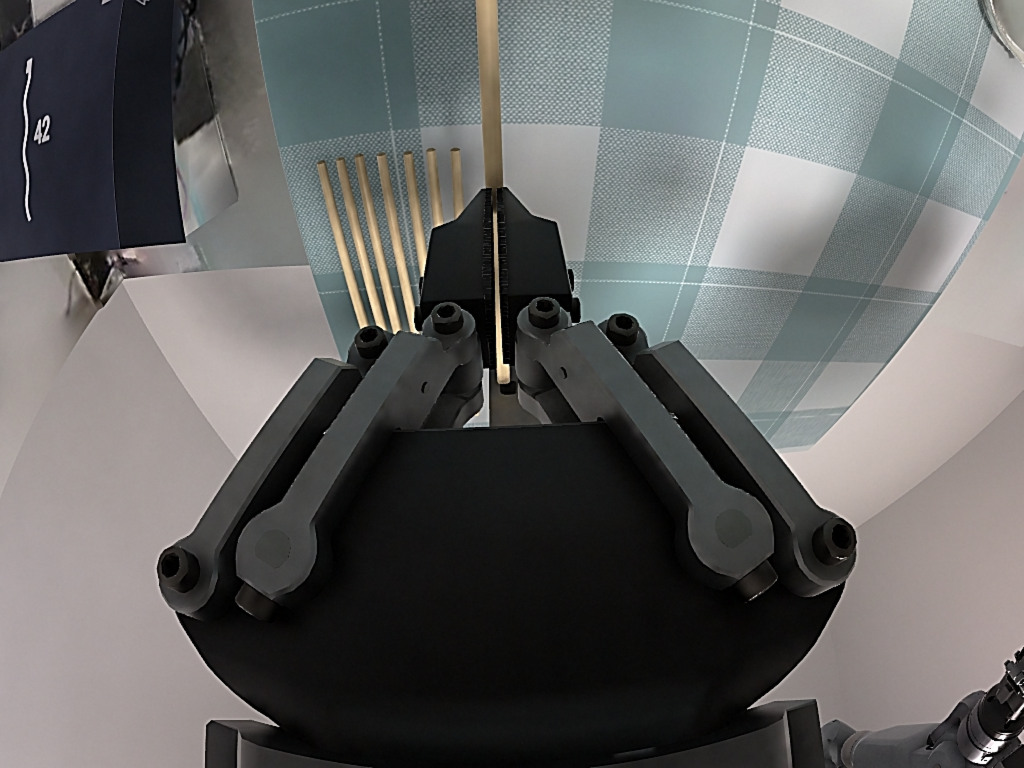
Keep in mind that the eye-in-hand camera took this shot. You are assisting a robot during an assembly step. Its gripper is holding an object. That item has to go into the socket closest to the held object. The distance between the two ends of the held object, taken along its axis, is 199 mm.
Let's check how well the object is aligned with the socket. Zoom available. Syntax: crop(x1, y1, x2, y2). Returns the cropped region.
crop(450, 310, 550, 410)
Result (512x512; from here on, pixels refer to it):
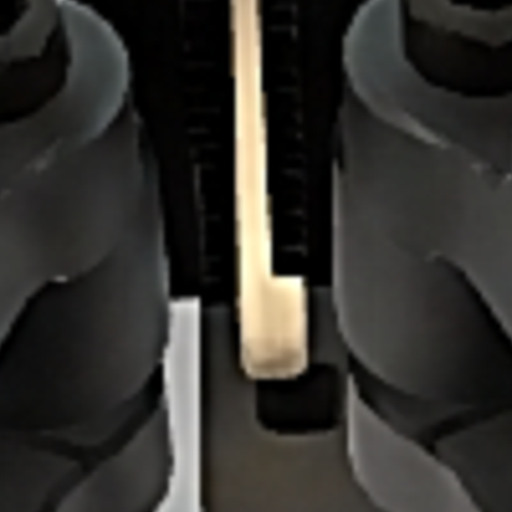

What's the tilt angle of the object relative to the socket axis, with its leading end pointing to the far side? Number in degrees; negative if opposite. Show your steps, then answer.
Leading end at [274, 355]
30 mm back along its center line: [263, 134]
If it were straight, that would be at [270, 117]
The difference has a component of 16.5 px to the near side
At about 9.08 px/mm, that's 16.5 / 9.08 = 1.8 mm
Its back end leans asin(1.8 / 30) = 3° that way, so its leading end points to the far side
Answer: 3

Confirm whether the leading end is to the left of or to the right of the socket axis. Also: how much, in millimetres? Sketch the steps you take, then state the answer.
Leading end at [274, 355], socket at [300, 397]
Gap along the axis ≈ 1.8 mm
Pushed straight in, it lands at [274, 368]
Its miss has a component of 25.1 px left
Scale that way ≈ 11.24 px/mm
Offset = 25.1 / 11.24 = 2.2 mm
Answer: left, 2.2 mm

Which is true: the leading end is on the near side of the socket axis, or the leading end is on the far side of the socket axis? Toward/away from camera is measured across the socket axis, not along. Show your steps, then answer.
Leading end at [274, 355], socket at [300, 397]
Gap along the axis ≈ 1.8 mm
Pushed straight in, it lands at [274, 368]
Its miss has a component of 29.3 px to the far side
Scale that way ≈ 8.86 px/mm
Offset = 29.3 / 8.86 = 3.3 mm
Answer: far side
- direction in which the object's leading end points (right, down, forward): [0.01, 0.57, 0.82]
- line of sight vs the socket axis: 38°
